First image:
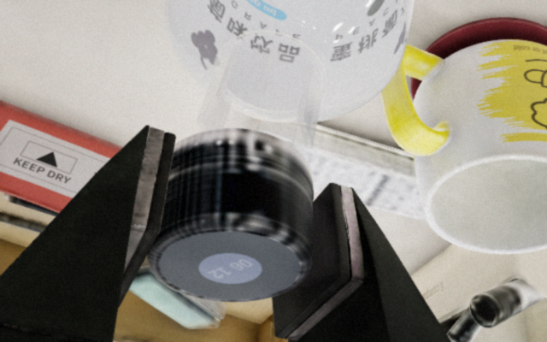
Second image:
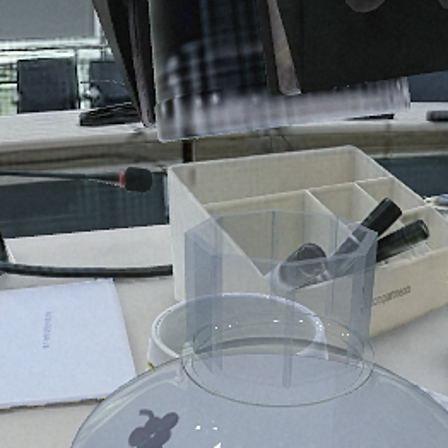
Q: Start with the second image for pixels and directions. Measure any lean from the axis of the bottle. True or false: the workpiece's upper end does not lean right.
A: true
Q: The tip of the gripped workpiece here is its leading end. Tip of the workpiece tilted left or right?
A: Right
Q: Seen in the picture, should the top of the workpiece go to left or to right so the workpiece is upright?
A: right
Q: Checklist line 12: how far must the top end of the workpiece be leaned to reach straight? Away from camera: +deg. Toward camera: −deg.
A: -7°
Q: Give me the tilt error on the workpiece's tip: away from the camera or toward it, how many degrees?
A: Toward the camera, 7°
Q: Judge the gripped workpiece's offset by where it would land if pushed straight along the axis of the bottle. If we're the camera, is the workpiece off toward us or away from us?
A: toward us
